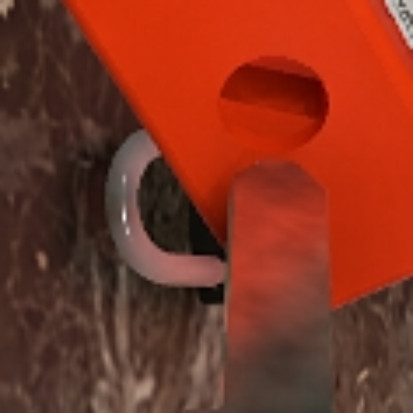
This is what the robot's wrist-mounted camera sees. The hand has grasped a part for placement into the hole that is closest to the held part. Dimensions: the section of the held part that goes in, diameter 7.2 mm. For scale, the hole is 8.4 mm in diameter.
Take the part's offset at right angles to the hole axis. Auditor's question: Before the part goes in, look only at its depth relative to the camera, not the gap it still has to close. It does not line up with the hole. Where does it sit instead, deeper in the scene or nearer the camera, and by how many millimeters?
Deeper in the scene, 5 mm
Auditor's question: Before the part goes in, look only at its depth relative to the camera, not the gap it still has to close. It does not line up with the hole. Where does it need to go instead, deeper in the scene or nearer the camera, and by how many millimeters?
Nearer the camera, 5 mm
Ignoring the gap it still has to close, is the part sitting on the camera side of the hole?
No
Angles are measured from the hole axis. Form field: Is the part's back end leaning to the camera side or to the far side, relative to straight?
The back end leans 3.8° to the far side.
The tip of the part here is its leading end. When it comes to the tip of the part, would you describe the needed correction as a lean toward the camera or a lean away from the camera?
Away
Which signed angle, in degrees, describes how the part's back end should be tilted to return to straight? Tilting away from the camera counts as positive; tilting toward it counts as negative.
-3.8°
